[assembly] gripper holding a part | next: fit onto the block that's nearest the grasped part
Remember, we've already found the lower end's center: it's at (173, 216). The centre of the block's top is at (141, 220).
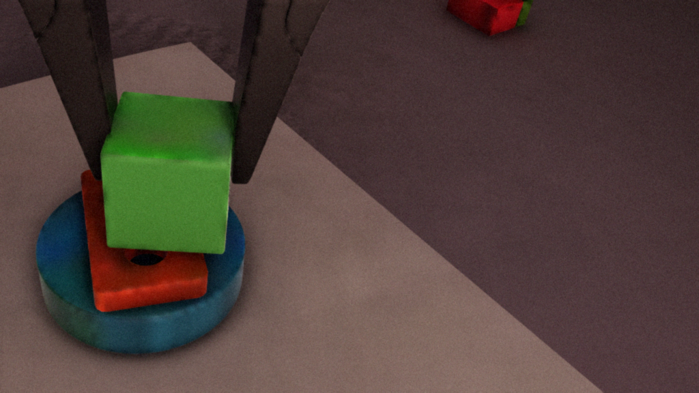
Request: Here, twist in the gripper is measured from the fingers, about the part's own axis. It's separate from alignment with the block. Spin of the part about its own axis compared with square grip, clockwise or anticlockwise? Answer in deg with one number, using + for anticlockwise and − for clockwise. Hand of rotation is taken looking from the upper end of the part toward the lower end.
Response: -5
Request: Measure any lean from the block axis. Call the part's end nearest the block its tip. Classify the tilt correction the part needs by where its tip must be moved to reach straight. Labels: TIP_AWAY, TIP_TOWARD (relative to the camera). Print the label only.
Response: TIP_AWAY
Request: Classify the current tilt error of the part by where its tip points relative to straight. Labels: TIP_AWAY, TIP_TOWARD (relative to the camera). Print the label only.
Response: TIP_TOWARD
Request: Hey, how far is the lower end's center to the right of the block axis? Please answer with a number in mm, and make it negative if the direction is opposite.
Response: +7.7
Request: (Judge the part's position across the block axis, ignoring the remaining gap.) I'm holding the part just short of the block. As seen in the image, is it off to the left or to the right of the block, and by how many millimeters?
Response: To the right, 7.7 mm
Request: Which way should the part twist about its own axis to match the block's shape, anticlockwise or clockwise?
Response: anticlockwise
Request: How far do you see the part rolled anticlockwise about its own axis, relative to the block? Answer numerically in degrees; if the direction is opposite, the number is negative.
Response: -16
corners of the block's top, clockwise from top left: (79, 169), (179, 160), (210, 277), (93, 295)
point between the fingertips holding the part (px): (183, 176)
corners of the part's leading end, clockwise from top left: (126, 180), (230, 187), (224, 255), (106, 249)
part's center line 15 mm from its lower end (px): (173, 167)
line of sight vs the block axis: 46°
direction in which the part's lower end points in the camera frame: [-0.16, 0.79, 0.60]
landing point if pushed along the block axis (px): (173, 219)
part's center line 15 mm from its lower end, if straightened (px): (172, 170)
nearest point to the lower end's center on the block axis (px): (141, 216)
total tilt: 4°
